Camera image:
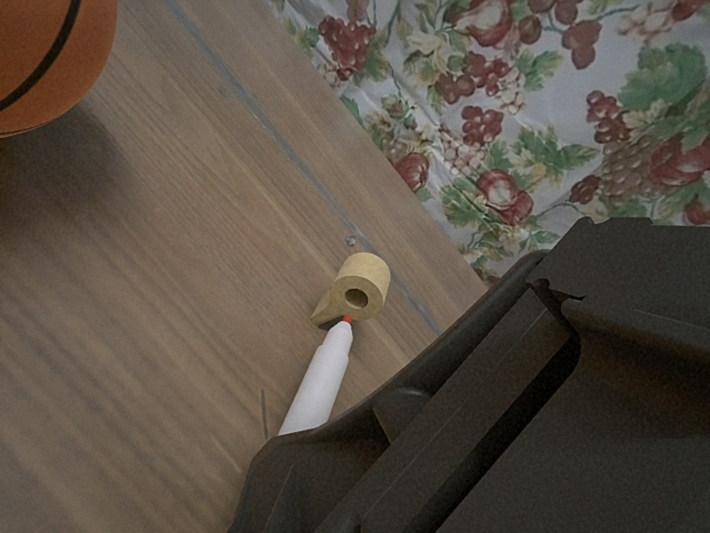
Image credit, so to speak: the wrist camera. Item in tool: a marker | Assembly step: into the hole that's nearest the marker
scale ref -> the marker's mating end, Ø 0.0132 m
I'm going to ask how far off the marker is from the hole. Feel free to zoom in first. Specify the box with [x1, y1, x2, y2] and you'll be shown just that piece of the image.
[300, 270, 430, 400]
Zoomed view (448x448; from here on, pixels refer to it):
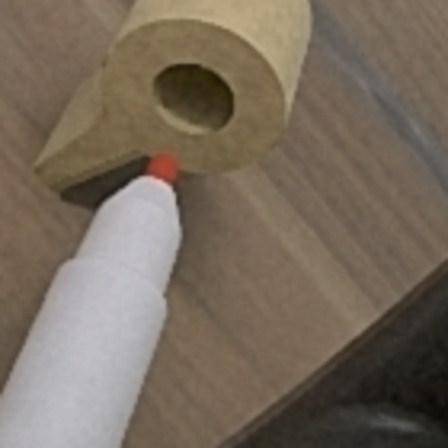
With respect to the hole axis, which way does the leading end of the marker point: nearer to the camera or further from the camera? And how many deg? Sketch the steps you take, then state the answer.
Leading end at (169, 153)
30 mm back along its center line: (104, 311)
If it were straight, that would be at (114, 290)
The difference has a component of 24.8 px further from the camera
At about 4.97 px/mm, that's 24.8 / 4.97 = 5.0 mm
Its rear end leans asin(5.0 / 30) = 10° that way, so its leading end points nearer to the camera
=> 10° nearer
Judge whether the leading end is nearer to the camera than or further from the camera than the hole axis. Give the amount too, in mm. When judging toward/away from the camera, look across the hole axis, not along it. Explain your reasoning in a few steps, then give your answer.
Leading end at (169, 153), hole at (192, 99)
Gap along the axis ≈ 12.1 mm
Pushed straight in, it lands at (187, 108)
Its miss has a component of 10.4 px further from the camera
Scale that way ≈ 4.71 px/mm
Offset = 10.4 / 4.71 = 2.2 mm
=> 2.2 mm further
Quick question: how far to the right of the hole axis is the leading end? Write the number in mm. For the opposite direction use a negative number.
-0.2
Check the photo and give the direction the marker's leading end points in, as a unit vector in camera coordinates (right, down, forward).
[0.28, -0.62, 0.73]
